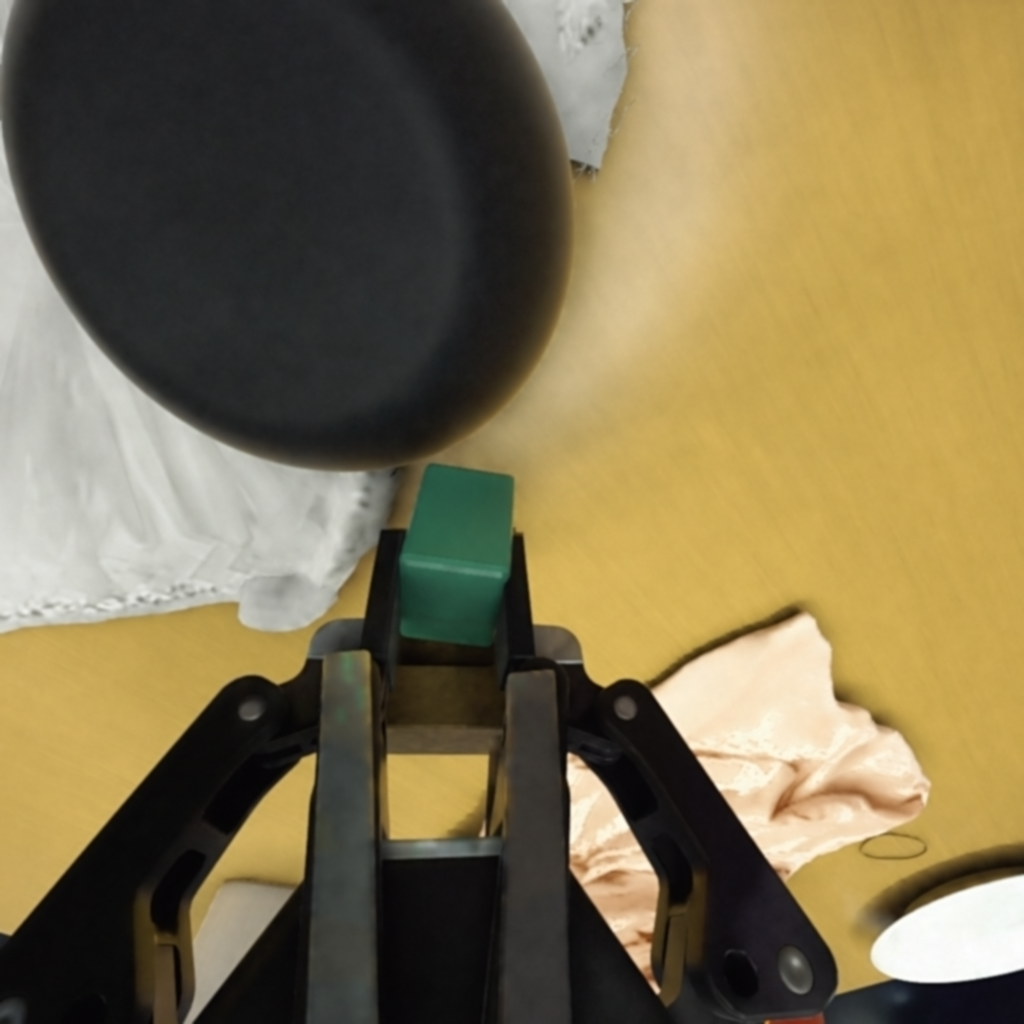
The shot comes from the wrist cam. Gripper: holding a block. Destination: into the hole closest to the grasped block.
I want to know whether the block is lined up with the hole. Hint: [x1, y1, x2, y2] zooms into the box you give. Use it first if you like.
[280, 430, 540, 690]
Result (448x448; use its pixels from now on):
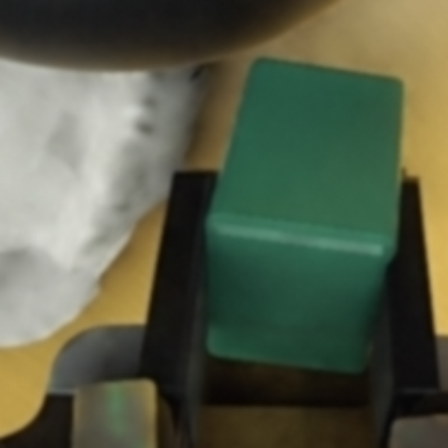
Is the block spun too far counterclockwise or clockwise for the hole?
Clockwise
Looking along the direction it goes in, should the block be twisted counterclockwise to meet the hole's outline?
Yes.
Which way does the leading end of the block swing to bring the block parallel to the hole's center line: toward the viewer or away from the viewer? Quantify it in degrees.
away, 4°
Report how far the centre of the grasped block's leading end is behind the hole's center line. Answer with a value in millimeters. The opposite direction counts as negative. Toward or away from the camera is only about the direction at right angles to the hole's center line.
1.4
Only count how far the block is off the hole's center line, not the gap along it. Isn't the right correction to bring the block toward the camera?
Yes
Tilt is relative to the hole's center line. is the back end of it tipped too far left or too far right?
right
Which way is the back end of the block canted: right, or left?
It's canted right.
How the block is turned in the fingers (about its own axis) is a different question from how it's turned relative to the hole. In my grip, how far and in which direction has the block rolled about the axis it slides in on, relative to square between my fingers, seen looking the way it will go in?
6° clockwise
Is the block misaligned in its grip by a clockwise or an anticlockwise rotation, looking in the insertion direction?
Clockwise
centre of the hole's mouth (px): (290, 296)
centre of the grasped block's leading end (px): (300, 276)
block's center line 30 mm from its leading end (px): (313, 171)
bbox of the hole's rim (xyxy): [187, 201, 374, 408]
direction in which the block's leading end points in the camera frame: [-0.16, 0.71, 0.68]
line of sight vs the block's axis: 37°
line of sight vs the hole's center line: 31°
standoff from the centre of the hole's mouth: 4.7 mm
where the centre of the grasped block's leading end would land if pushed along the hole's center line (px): (301, 289)
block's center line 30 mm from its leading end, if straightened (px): (297, 182)
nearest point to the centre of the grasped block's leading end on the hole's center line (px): (289, 283)
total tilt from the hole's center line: 7°
